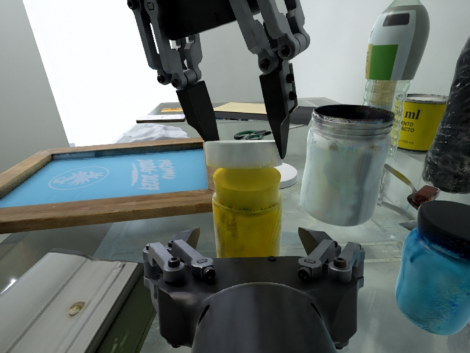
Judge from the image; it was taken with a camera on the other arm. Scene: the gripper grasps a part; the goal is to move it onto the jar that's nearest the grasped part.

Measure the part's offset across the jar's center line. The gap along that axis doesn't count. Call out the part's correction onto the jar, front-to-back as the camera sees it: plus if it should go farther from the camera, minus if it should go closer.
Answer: +4 mm
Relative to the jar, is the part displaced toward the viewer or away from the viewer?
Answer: Toward the viewer
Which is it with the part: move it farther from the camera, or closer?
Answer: Move it farther from the camera, 4 mm.
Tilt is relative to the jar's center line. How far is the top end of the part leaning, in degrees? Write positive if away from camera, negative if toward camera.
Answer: +16°
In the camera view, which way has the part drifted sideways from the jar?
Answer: To the left
